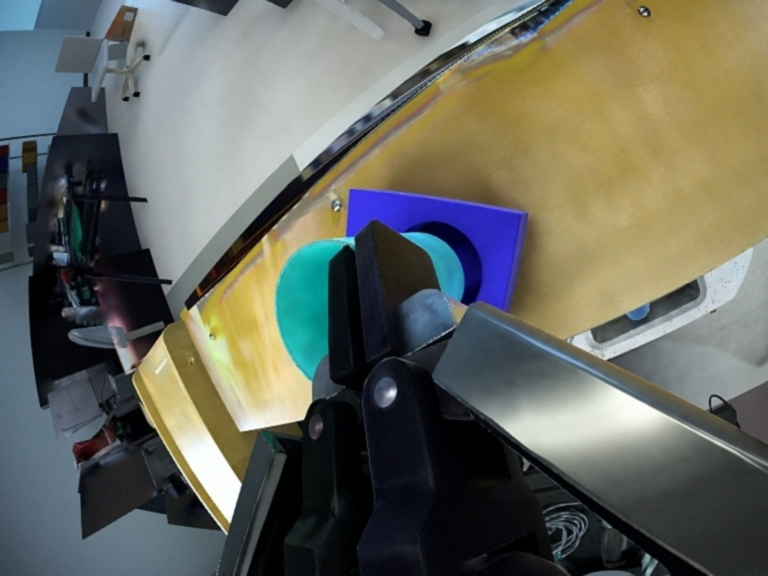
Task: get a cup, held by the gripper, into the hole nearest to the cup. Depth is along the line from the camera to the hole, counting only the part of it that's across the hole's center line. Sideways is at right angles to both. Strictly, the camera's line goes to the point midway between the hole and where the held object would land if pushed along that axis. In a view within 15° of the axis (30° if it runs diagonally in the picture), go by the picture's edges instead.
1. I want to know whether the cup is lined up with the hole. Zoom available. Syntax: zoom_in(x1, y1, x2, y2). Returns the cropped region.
zoom_in(330, 200, 510, 380)
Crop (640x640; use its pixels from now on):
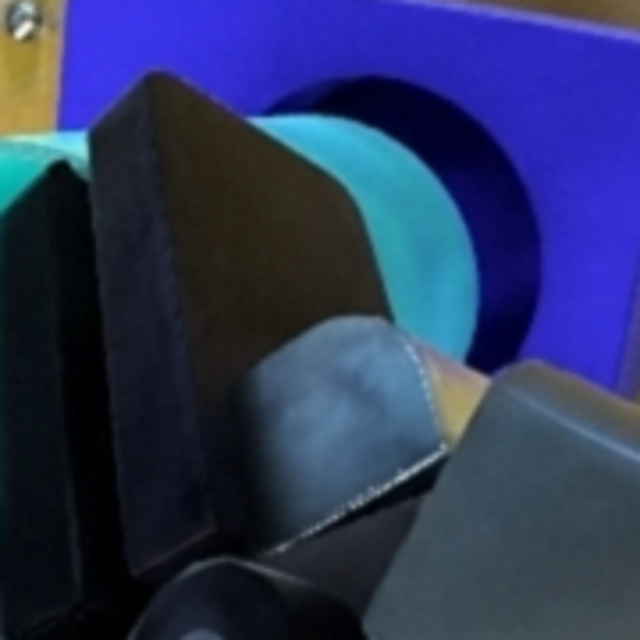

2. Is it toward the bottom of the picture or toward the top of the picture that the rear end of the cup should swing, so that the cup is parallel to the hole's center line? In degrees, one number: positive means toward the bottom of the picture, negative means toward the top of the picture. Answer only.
0

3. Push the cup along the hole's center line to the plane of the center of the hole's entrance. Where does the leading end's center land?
(343, 269)

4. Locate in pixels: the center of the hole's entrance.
(366, 256)

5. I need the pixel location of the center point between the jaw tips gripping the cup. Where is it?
(163, 184)

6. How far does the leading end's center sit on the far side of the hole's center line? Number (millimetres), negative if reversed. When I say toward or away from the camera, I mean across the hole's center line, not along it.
+3.7

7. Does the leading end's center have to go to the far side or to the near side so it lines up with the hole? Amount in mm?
3.7 mm to the near side

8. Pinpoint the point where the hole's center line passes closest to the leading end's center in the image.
(344, 268)

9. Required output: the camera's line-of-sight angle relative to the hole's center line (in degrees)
24
